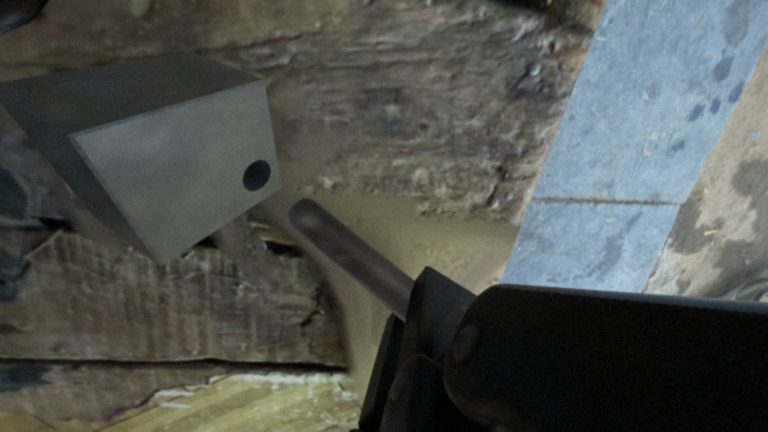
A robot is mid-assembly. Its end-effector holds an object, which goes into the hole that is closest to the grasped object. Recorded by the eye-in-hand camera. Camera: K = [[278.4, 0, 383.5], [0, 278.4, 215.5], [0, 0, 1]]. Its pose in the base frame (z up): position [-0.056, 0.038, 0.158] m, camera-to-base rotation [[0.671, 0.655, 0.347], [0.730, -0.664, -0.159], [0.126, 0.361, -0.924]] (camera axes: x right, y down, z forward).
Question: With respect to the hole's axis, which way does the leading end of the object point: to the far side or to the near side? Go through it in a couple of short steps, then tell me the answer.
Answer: Leading end at (295, 207)
30 mm back along its center line: (358, 257)
If it were straight, that would be at (365, 244)
The difference has a component of 1.9 px to the far side
At about 0.92 px/mm, that's 1.9 / 0.92 = 2.1 mm
Its tail end leans asin(2.1 / 30) = 4° that way, so its leading end points to the near side
So: Near side

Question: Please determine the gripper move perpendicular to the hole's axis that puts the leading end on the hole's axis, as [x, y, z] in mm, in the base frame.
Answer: [3.0, 2.6, -6.3]

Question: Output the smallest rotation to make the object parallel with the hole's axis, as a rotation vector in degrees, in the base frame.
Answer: [-5, -2, 9]

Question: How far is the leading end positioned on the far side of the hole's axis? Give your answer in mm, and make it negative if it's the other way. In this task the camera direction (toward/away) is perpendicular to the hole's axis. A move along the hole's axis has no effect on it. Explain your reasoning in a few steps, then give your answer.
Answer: Leading end at (295, 207), hole at (257, 175)
Gap along the axis ≈ 27.1 mm
Pushed straight in, it lands at (241, 178)
Its miss has a component of 12.0 px to the near side
Scale that way ≈ 1.9 px/mm
Offset = 12.0 / 1.9 = 6.3 mm
So: -6.3

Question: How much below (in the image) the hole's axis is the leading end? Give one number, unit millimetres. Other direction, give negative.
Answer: 3.9

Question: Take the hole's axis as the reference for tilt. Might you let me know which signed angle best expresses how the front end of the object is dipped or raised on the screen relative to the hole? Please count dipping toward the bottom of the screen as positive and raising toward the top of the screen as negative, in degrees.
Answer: -10°

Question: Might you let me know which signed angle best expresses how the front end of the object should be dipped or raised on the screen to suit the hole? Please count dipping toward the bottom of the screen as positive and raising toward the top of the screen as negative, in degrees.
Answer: +10°

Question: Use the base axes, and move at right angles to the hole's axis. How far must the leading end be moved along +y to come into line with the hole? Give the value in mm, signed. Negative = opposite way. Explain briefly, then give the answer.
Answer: Move toward the bottom of the picture ≈ -3.9 mm, along [0.23, -0.91, 0.35]
Move to the far side ≈ 6.3 mm, along [0.62, -0.14, -0.77]
y: -3.9 × -0.91 + 6.3 × -0.14 = 2.7 mm
So: 2.7

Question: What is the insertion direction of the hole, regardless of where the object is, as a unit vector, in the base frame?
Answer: [-0.75, -0.40, -0.53]
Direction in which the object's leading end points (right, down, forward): [-0.79, -0.57, 0.23]
